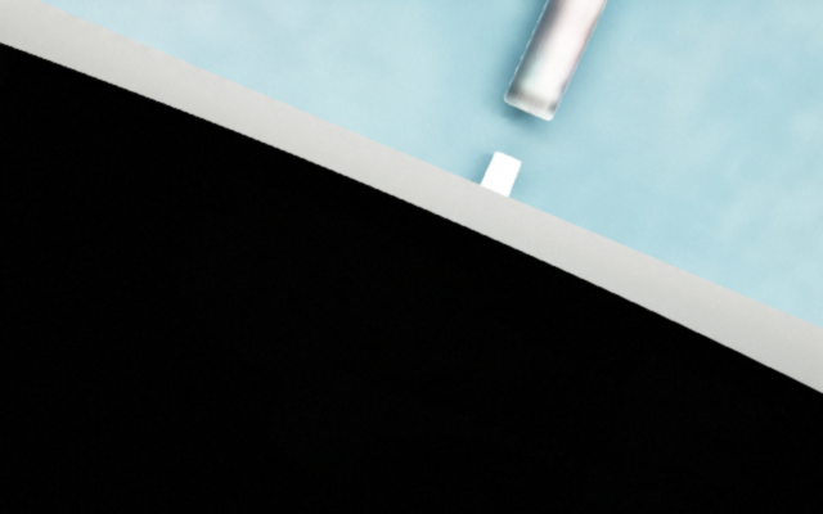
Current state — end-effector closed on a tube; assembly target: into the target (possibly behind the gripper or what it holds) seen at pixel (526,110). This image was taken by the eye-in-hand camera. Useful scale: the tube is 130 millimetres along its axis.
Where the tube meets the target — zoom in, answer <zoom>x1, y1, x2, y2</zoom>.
<zoom>490, 60, 620, 190</zoom>
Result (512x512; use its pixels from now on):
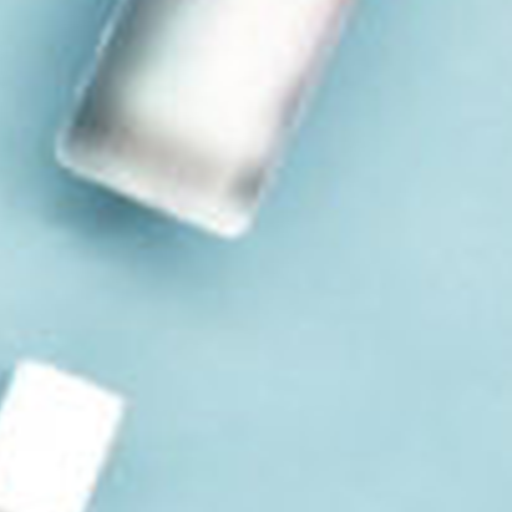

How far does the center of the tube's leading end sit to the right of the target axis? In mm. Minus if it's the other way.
0.6

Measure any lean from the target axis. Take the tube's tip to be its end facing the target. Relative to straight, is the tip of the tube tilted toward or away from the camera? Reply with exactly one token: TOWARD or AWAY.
AWAY

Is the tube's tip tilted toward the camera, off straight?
No.

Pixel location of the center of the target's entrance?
(144, 199)

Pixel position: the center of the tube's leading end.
(73, 380)

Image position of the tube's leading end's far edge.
(72, 384)

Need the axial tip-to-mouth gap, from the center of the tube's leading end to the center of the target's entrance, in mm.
10.5

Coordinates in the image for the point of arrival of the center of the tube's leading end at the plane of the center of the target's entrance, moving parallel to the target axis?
(155, 202)
